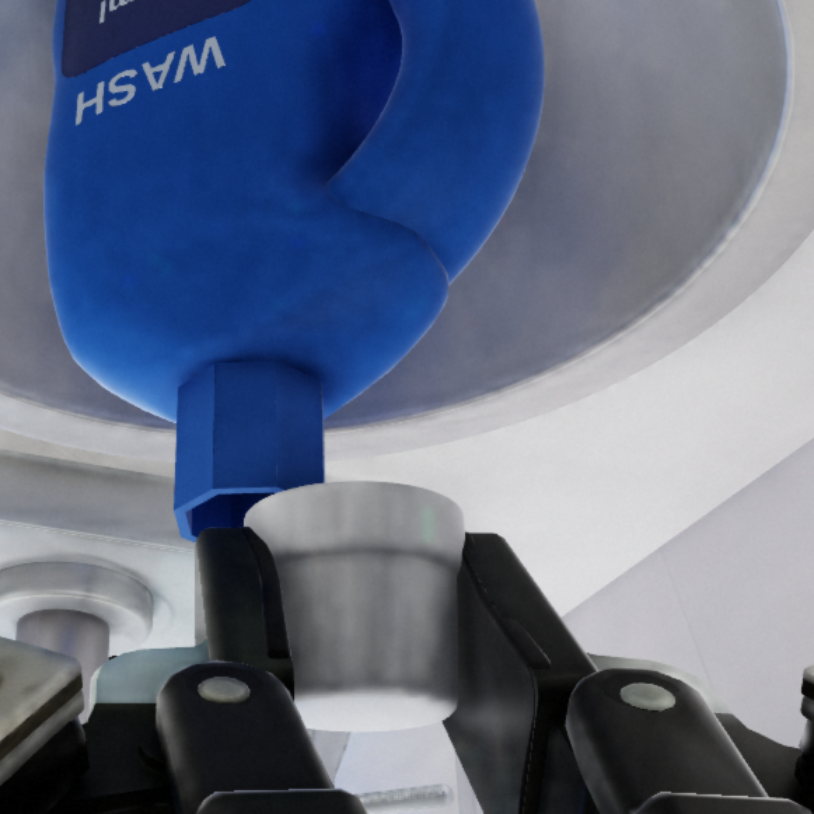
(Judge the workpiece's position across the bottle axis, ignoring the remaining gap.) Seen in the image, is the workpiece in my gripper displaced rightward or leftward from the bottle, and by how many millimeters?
Rightward, 12.3 mm
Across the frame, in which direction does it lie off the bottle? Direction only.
right
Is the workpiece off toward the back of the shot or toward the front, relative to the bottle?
Toward the front
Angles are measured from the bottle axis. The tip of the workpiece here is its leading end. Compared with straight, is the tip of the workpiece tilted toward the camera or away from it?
The tip is tilted 7° toward the camera.
